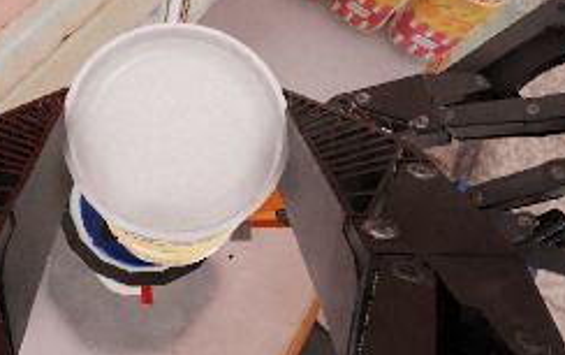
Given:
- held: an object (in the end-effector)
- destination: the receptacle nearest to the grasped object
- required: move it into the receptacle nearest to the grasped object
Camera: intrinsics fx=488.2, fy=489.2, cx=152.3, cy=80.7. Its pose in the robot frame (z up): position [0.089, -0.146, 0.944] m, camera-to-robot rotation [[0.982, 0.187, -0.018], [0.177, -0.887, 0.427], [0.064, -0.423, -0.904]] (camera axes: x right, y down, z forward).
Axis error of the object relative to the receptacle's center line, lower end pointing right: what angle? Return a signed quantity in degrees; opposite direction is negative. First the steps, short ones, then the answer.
Lower end at [171, 192]
50 mm back along its center line: [172, 162]
If it were straight, that would be at [184, 161]
The difference has a component of 12.2 px left
At about 2.84 px/mm, that's 12.2 / 2.84 = 4.3 mm
Its top leans asin(4.3 / 50) = 5° that way, so its lower end points right
=> 5
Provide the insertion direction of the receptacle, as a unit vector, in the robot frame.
[0.00, 0.00, -1.00]
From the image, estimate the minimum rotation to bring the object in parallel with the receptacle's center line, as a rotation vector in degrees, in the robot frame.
[-1, 5, 0]
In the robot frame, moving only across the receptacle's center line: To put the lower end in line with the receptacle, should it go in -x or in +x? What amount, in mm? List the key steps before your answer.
Move right ≈ -11.6 mm, along [0.98, 0.18, 0.00]
Move down in the image ≈ -0.9 mm, along [0.18, -0.98, 0.00]
x: -11.6 × 0.98 + -0.9 × 0.18 = -11.5 mm
=> 11.5 mm -x
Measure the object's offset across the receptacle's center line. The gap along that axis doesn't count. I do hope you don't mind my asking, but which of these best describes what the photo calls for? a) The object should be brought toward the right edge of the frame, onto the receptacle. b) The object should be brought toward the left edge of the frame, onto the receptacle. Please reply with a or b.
b
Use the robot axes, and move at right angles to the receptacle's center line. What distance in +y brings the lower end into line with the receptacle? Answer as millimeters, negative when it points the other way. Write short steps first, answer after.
Move right ≈ -11.6 mm, along [0.98, 0.18, 0.00]
Move down in the image ≈ -0.9 mm, along [0.18, -0.98, 0.00]
y: -11.6 × 0.18 + -0.9 × -0.98 = -1.2 mm
=> -1.2
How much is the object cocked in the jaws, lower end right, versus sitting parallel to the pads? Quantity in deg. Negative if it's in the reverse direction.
0
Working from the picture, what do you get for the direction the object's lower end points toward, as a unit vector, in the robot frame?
[0.08, 0.03, -1.00]
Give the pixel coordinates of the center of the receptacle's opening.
[144, 192]
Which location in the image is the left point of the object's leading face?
[102, 192]
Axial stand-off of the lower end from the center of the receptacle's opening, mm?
Can't tell exactly from nearly end-on: about 0 to 9 mm. A side view would settle it.
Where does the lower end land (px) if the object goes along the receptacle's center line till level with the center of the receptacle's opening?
[170, 194]
